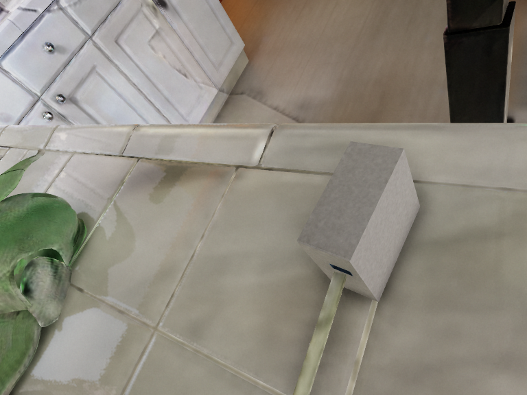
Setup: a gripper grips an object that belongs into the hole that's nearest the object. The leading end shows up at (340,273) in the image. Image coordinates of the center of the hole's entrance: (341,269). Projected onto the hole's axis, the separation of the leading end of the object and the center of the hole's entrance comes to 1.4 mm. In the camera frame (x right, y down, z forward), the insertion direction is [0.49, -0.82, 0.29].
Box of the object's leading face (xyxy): [333, 271, 347, 276]
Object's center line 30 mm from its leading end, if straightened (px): (305,347)
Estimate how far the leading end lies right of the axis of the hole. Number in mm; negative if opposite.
0.5
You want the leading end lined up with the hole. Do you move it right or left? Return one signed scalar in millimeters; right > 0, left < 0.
-0.5
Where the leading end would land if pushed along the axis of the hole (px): (342,270)
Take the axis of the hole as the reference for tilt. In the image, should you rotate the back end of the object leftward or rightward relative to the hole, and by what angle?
Leftward, 7°
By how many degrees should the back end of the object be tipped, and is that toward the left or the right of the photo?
7°, toward the left.
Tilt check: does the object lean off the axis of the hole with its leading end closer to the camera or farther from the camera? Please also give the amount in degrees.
Farther, 6 deg
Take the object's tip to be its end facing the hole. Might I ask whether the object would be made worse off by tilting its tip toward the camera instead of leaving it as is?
No
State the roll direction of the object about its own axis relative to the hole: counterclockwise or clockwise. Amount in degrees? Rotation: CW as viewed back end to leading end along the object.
Unclear from this view: somewhere between 18 deg clockwise and 15 deg counterclockwise. I'd look again from closer, or from another side.
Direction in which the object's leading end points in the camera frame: [0.39, -0.82, 0.41]
